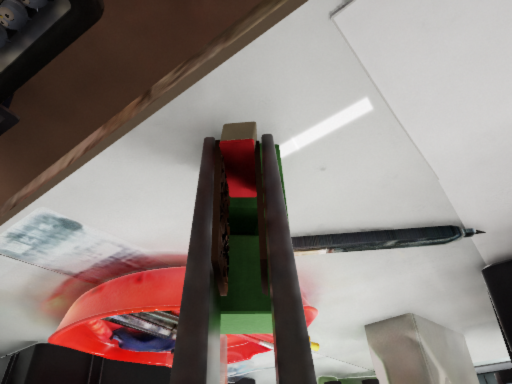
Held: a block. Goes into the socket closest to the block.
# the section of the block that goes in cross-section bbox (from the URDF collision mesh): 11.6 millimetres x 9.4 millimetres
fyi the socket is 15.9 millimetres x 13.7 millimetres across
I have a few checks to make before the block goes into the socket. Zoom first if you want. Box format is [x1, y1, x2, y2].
[190, 120, 340, 270]
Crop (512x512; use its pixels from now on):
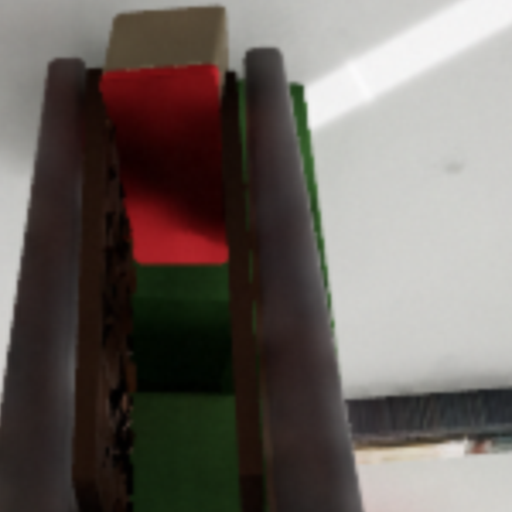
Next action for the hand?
Swing the block's back end 11 degrees to the right and 4 degrees away from the viewer, pivoting on its leading end. Twist it 9 degrees anticlockwise, as seen from its back end. Move the block 0.29 cm to the right and 0.85 cm toward the viewer. Then guide it straight in.
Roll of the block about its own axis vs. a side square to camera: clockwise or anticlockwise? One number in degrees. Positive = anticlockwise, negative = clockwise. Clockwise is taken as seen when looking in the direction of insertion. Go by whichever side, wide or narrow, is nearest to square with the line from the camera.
-13
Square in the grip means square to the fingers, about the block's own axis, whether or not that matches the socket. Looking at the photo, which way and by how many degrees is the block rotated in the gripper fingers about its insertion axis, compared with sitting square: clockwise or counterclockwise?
clockwise, 8°
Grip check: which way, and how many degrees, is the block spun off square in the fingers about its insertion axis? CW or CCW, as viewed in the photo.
CW 8°
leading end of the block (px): (185, 234)
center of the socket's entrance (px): (184, 345)
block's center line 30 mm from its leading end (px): (162, 64)
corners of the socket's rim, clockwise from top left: (120, 296), (244, 301), (251, 395), (120, 391)
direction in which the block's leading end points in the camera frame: [0.05, 0.57, 0.82]
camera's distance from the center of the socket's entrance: 15.6 cm
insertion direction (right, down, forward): [-0.15, 0.59, 0.79]
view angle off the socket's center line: 33 degrees
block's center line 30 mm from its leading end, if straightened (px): (222, 58)
